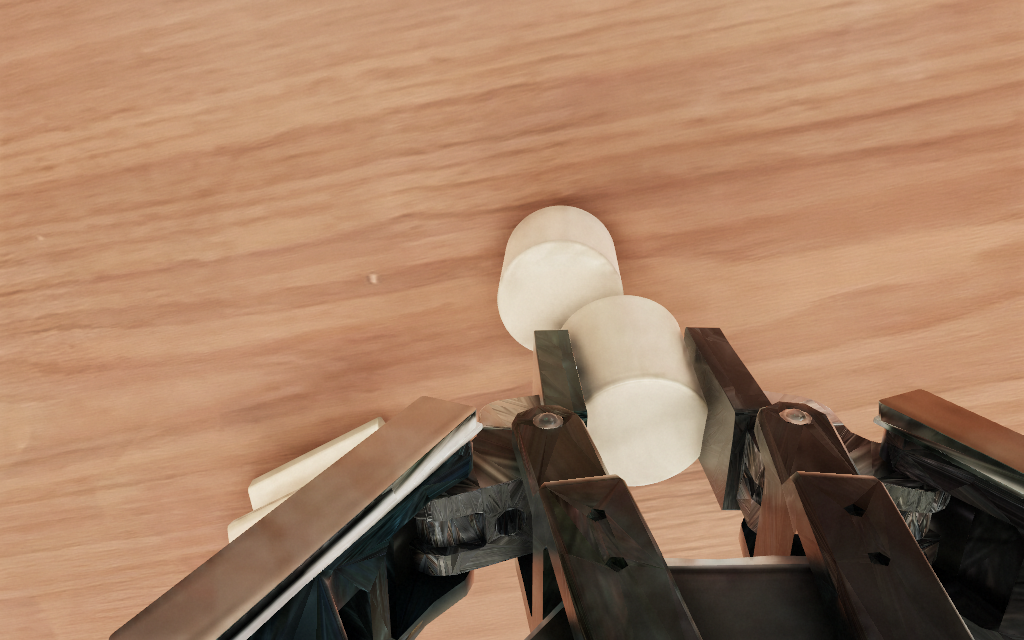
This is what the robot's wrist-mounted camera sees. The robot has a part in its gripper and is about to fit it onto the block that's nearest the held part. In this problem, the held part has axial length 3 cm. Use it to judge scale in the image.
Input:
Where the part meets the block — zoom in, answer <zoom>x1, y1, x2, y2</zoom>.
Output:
<zoom>460, 120, 820, 480</zoom>
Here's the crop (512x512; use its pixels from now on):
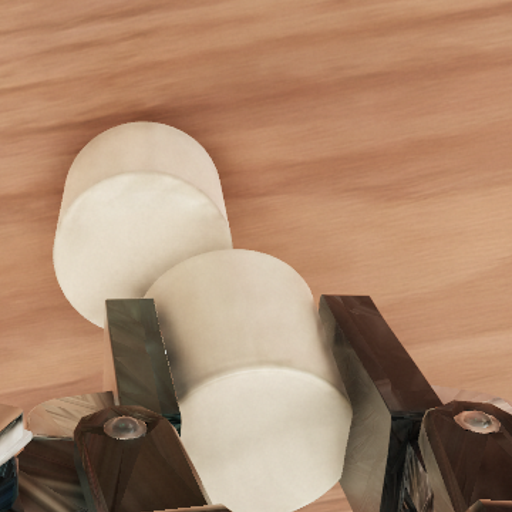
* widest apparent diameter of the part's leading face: 181 px
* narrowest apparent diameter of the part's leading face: 142 px
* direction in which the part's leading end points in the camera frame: [-0.03, -0.55, 0.83]
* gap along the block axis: 2.9 mm
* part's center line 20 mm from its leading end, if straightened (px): (236, 383)
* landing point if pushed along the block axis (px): (223, 315)
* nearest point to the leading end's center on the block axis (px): (143, 265)
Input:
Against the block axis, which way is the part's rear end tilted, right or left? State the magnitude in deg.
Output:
2.3° right
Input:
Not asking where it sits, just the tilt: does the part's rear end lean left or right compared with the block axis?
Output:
right
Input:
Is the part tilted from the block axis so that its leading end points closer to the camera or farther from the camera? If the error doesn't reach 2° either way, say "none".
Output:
closer
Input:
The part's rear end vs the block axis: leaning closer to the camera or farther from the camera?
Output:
farther
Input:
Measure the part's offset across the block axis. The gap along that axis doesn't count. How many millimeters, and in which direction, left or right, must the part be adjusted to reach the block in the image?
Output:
11.7 mm, left
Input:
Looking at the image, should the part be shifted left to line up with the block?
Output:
Yes
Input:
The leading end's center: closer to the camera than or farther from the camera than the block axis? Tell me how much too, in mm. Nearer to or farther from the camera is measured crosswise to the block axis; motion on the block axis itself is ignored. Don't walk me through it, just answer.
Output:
11.7 mm farther
